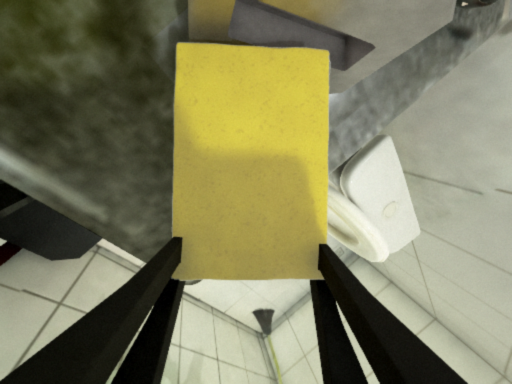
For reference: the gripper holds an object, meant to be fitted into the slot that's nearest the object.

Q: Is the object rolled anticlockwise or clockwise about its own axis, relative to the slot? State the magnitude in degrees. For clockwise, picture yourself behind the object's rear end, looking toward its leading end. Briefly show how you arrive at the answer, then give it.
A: Across its leading end, its midline runs from (182,55) to (322,61)
Matched to the slot, that would run from (177,38) to (312,74)
So it's rolled about 17° anticlockwise
=> Anticlockwise, 17 degrees

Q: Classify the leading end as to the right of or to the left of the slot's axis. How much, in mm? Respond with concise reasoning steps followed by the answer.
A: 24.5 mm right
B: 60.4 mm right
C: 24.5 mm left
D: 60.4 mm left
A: Leading end at (253,58), slot at (303,41)
Gap along the axis ≈ 6.7 mm
Pushed straight in, it lands at (253,45)
Its miss has a component of 50.3 px to the left
Scale that way ≈ 2.05 px/mm
Offset = 50.3 / 2.05 = 24.5 mm
=> C
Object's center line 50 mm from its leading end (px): (251,158)
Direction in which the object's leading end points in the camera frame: [0.02, -1.00, 0.01]
